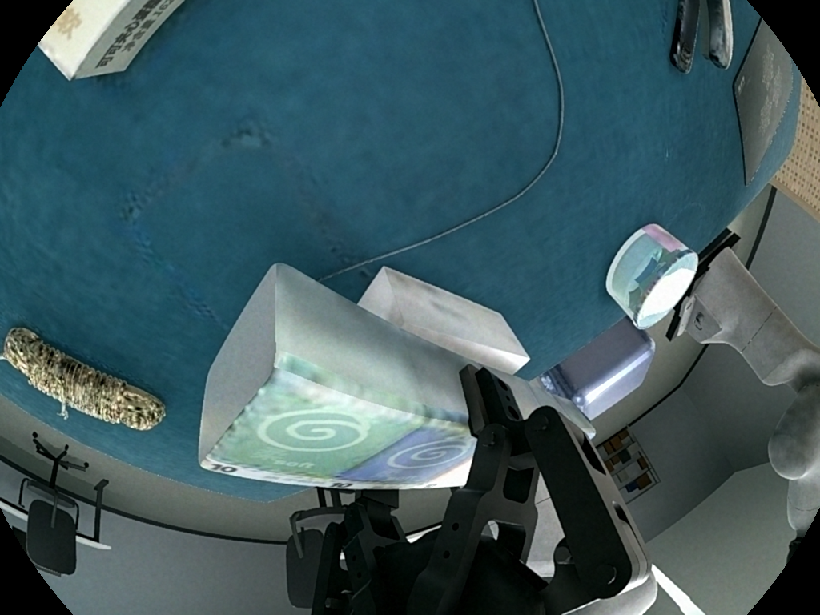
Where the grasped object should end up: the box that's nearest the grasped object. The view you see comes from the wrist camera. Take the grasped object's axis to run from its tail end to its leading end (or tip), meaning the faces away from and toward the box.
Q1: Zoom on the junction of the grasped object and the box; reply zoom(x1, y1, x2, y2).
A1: zoom(230, 100, 710, 580)
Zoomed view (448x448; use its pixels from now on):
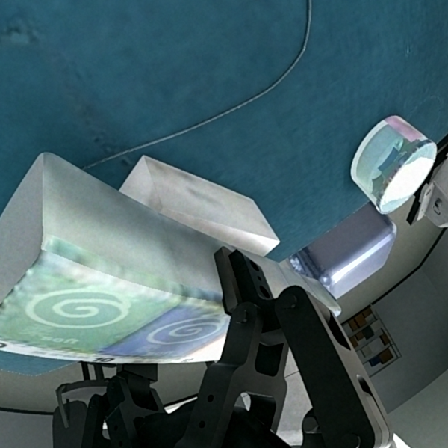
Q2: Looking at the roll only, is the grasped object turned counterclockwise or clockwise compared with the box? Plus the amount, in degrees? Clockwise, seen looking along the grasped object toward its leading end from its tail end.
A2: clockwise, 9°
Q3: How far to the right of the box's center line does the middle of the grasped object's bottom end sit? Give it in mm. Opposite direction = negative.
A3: -4.1
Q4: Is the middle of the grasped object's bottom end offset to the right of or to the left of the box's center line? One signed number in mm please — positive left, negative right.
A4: 4.1
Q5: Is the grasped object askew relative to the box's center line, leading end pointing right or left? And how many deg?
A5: 0°
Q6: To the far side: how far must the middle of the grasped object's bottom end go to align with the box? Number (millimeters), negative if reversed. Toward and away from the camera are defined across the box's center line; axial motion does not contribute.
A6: 13.0
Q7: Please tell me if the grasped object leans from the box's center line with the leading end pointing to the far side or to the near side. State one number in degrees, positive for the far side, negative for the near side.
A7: 0
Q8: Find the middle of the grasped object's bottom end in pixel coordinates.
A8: (213, 279)
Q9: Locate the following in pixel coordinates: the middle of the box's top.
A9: (208, 254)
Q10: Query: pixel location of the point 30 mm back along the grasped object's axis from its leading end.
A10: (229, 318)
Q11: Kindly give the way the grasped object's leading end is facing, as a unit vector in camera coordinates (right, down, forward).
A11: [-0.26, -0.66, 0.70]
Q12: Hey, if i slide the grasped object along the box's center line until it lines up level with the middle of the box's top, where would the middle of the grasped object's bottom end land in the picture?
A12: (199, 248)
